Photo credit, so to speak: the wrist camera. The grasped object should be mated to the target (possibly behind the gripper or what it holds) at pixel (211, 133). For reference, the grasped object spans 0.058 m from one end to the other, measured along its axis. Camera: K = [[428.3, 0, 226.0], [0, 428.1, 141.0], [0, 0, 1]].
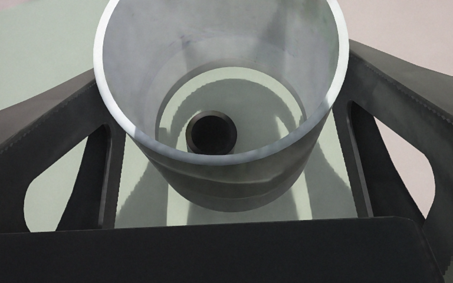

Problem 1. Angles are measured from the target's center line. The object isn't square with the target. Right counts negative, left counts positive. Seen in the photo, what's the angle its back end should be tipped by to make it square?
-6°
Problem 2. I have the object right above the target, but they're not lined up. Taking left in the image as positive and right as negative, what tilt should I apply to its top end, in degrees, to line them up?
-6°
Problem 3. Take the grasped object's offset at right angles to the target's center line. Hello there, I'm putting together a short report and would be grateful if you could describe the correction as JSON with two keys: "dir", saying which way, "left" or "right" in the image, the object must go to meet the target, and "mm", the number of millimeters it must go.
{"dir": "left", "mm": 7}
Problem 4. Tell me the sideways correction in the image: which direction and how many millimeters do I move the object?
Left, 7 mm
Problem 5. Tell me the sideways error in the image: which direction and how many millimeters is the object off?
Right, 7 mm
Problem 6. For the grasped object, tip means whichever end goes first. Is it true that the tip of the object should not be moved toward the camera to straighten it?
No
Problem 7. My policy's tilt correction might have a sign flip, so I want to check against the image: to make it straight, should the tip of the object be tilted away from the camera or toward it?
The tip should be tilted toward the camera.
